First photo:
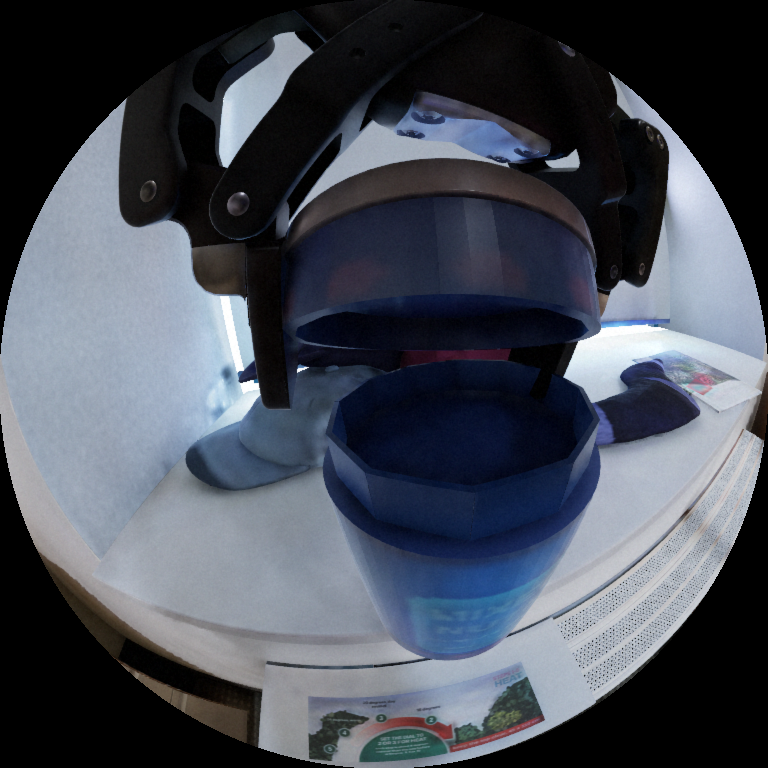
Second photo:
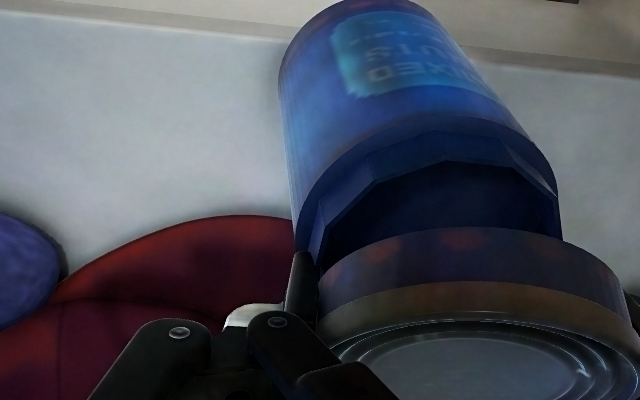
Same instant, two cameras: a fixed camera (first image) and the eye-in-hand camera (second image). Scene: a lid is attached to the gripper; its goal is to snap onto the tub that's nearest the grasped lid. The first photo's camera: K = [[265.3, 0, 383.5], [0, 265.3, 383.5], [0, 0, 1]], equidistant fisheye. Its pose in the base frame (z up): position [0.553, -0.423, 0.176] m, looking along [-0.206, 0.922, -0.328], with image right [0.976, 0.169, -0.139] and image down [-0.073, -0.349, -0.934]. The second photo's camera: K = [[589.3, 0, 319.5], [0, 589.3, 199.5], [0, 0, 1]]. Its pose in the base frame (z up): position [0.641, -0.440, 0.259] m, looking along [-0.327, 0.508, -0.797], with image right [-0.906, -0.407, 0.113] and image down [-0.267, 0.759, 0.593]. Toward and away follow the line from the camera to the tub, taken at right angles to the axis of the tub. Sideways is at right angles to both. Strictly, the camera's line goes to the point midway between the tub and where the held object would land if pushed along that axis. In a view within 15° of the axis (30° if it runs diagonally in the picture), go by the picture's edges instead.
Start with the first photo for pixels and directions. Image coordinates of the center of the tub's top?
(462, 394)
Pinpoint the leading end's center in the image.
(441, 338)
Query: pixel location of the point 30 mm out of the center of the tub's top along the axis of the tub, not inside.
(453, 267)
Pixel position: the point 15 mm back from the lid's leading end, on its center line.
(439, 279)
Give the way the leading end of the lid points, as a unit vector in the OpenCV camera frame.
[0.01, 1.00, 0.04]
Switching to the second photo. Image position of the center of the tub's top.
(438, 263)
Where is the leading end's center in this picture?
(460, 314)
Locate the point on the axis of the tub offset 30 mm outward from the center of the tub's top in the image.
(475, 356)
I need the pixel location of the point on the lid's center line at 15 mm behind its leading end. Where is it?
(464, 373)
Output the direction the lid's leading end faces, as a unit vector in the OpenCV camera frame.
[0.09, -0.78, 0.62]
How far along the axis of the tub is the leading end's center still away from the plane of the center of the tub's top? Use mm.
13.6 mm
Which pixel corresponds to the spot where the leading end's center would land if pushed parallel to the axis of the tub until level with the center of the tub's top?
(444, 276)
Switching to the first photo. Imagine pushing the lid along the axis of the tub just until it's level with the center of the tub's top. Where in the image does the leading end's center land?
(445, 390)
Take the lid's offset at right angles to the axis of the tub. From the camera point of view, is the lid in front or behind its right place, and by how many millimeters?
Behind, 3.2 mm
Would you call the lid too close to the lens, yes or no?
No
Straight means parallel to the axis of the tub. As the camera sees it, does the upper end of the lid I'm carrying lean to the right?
Yes
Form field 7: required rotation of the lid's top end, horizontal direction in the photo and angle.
Left, 3°
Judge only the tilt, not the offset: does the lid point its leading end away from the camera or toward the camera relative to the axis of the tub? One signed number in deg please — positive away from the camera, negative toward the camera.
-18
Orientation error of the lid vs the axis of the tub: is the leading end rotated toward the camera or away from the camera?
Toward
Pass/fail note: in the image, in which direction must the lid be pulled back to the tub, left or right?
Right
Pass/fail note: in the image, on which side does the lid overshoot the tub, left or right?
Left
